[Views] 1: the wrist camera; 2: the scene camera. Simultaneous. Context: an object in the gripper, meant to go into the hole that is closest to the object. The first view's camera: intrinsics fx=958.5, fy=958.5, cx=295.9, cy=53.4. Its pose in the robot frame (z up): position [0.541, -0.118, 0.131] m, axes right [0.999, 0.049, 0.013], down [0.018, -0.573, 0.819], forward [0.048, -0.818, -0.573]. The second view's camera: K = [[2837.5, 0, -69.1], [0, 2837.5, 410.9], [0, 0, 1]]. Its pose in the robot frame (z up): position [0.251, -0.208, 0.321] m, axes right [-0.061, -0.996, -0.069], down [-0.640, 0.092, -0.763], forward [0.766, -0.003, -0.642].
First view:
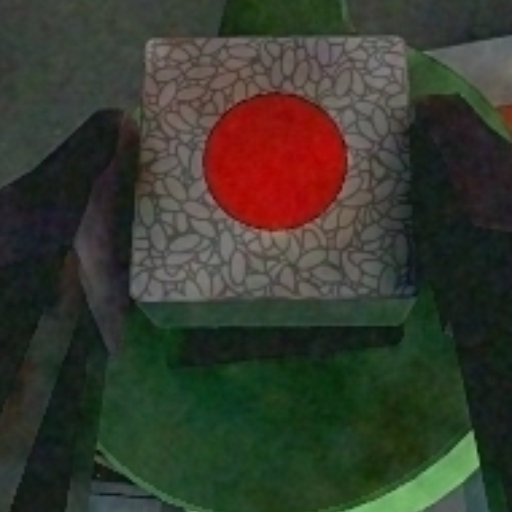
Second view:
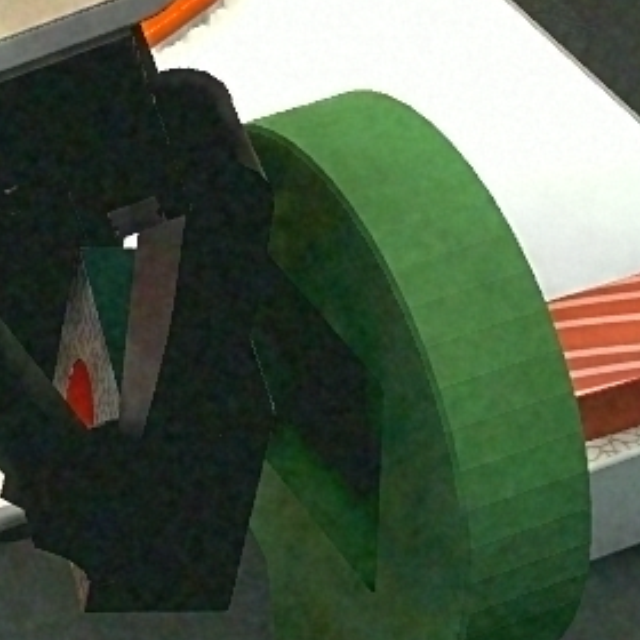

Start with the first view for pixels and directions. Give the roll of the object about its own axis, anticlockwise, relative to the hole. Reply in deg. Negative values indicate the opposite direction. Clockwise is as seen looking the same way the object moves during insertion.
-2

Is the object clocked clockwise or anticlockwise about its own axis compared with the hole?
Clockwise

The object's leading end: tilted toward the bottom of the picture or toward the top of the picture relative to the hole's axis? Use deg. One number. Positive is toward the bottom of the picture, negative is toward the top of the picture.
-10

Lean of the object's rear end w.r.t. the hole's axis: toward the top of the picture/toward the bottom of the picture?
Down

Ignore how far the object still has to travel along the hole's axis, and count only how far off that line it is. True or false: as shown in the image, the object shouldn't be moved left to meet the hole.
False

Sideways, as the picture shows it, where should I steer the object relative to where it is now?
Further left

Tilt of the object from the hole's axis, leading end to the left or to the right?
Left

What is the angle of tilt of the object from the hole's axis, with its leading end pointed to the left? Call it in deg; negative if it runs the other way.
15
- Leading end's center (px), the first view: (279, 203)
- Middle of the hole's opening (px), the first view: (280, 240)
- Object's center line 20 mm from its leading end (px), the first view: (275, 160)
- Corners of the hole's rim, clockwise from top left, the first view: (178, 155), (386, 122), (404, 343), (164, 369)
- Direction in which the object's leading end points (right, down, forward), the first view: [0.01, 0.42, 0.91]
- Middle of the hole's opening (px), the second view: (312, 414)
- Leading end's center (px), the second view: (225, 429)
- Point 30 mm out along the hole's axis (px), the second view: (113, 480)
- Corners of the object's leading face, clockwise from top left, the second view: (221, 244), (277, 412), (229, 616), (179, 444)
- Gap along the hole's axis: 12 mm
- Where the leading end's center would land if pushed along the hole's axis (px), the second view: (300, 404)
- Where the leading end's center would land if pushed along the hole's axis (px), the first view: (300, 234)
